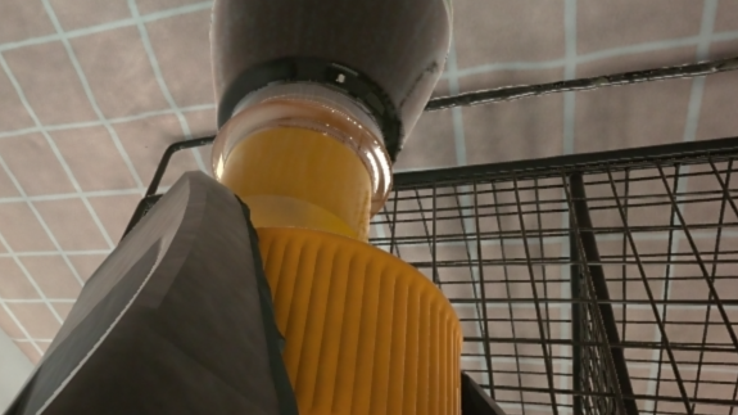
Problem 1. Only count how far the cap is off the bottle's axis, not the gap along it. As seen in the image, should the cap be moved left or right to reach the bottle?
Left
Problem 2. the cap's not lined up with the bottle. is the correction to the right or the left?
to the left
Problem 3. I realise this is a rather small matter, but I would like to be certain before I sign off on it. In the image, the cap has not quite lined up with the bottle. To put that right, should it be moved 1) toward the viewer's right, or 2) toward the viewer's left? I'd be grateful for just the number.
2
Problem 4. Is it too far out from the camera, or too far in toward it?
Too far in toward the camera, 13.2 mm.
